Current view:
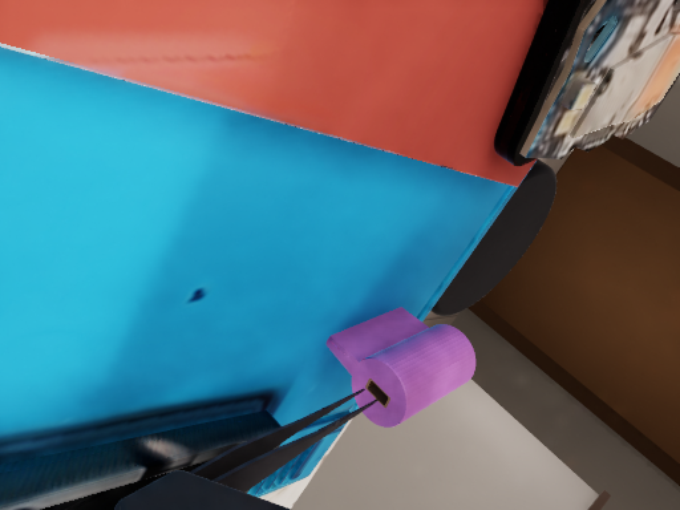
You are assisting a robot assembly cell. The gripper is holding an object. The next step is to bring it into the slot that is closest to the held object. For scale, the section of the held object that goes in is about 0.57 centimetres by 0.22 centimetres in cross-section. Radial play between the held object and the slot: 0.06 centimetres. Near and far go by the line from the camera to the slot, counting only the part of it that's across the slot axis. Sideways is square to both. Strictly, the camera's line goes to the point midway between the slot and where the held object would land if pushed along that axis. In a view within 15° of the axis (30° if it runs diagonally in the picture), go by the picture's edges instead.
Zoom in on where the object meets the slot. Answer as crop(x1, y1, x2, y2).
crop(270, 330, 410, 470)
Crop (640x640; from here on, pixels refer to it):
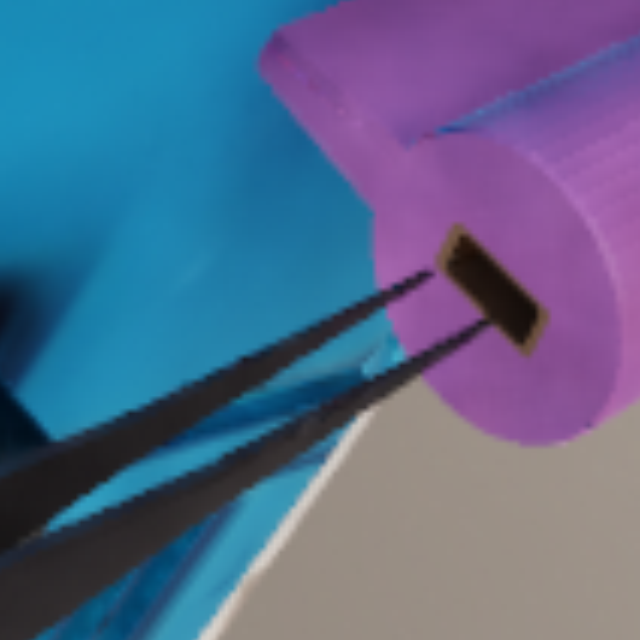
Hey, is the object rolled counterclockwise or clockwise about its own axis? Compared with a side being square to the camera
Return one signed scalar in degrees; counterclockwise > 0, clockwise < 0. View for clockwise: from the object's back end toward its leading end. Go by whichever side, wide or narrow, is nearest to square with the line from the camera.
30
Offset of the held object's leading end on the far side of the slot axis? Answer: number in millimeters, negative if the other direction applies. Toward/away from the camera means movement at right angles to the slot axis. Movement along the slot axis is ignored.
-0.5
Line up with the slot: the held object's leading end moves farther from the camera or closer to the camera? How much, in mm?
0.5 mm farther
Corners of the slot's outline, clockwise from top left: (462, 231), (541, 310), (521, 348), (443, 269)
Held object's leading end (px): (459, 297)
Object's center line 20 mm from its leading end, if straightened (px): (217, 427)
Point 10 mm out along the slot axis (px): (379, 350)
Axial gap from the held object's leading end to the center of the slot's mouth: 3.1 mm
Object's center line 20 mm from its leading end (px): (241, 424)
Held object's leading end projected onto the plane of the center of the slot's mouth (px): (493, 279)
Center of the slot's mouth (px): (491, 289)
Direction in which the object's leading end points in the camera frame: [0.62, -0.17, 0.76]
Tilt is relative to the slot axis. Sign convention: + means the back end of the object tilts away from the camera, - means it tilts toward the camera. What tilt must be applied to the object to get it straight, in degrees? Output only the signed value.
+5
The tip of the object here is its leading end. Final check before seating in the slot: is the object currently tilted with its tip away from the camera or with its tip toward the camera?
It is tilted with its tip 5° away from the camera.
